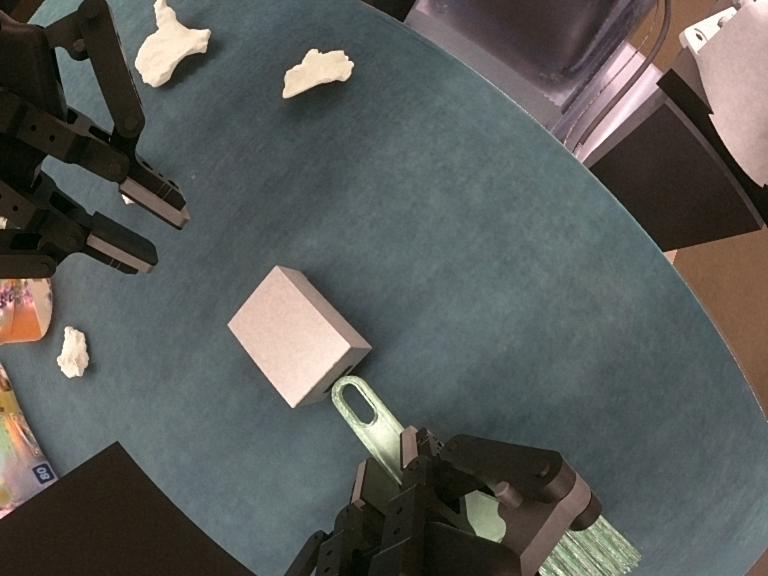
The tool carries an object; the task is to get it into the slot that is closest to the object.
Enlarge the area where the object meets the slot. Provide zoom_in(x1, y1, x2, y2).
zoom_in(290, 330, 450, 490)
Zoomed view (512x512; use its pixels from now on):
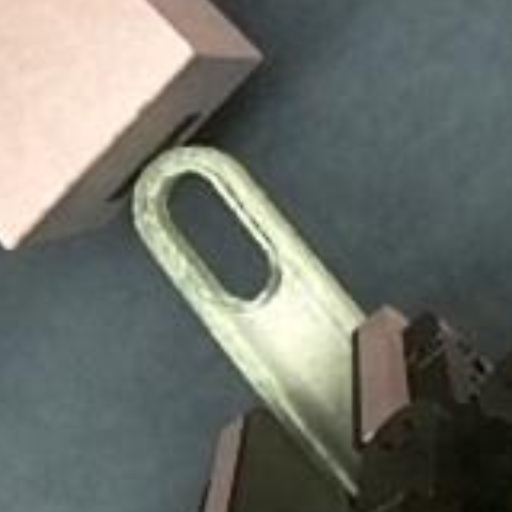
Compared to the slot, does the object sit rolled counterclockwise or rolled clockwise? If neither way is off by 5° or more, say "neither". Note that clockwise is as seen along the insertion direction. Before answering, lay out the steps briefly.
Across its leading end, its midline runs from (137,178) to (180,140)
Matched to the slot, that would run from (137,178) to (180,140)
So it's rolled about 0°
Answer: neither
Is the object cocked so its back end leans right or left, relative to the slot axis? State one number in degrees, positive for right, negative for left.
-6
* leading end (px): (158,159)
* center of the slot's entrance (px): (153,158)
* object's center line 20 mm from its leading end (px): (229,252)
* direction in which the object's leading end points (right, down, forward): [-0.62, -0.71, 0.34]
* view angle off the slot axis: 77°
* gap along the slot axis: 1.4 mm
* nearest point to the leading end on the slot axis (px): (158,164)
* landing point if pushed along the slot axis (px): (153,153)
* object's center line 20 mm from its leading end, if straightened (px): (238,245)
